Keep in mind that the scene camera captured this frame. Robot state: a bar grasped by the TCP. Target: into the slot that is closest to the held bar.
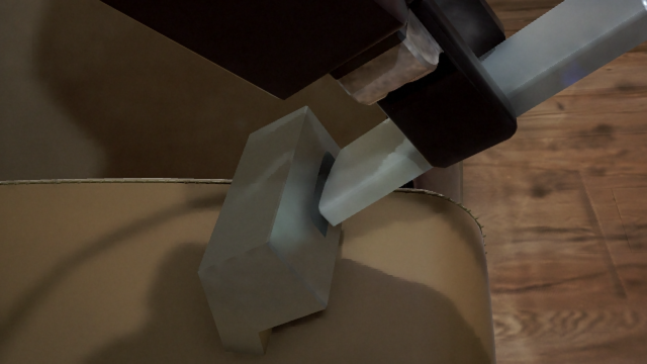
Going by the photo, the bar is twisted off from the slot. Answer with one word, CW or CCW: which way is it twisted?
CW
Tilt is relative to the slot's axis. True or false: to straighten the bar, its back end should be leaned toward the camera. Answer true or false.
false
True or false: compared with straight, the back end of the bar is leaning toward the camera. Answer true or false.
true
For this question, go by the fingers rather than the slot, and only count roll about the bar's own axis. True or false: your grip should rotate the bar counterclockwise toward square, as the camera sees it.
True
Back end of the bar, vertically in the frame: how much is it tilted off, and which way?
8°, up
